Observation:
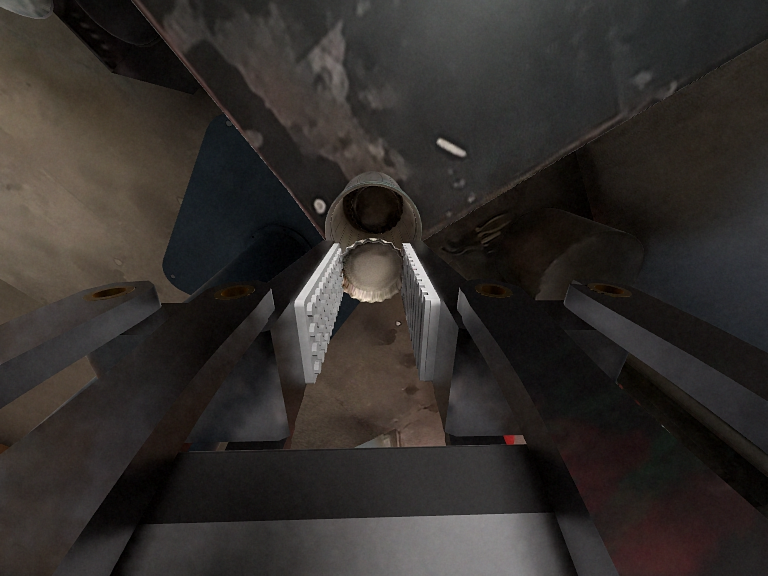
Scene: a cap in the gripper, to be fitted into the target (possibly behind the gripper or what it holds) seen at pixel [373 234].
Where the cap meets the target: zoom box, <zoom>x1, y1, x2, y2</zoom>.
<zoom>220, 120, 480, 380</zoom>
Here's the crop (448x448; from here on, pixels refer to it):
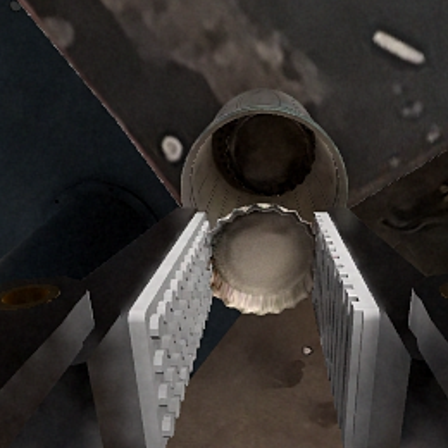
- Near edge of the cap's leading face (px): [261, 201]
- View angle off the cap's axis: 30°
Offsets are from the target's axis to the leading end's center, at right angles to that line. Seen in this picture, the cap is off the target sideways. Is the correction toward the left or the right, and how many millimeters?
Toward the right, 1 mm
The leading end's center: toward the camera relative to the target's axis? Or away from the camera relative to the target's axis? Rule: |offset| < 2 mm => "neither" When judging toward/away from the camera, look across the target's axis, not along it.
Away
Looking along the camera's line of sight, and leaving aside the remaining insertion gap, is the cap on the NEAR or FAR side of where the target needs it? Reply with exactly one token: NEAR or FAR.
FAR
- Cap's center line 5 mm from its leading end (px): [262, 262]
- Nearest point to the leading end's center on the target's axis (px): [265, 198]
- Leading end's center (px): [262, 251]
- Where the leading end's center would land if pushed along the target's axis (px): [262, 249]
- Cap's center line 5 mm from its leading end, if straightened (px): [262, 260]
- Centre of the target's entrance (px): [265, 196]
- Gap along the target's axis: 1 mm
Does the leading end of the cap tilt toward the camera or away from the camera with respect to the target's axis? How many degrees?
Toward, 5°
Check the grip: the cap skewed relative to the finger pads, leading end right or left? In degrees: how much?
0°
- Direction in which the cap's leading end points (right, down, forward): [-0.03, -0.57, 0.82]
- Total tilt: 5°
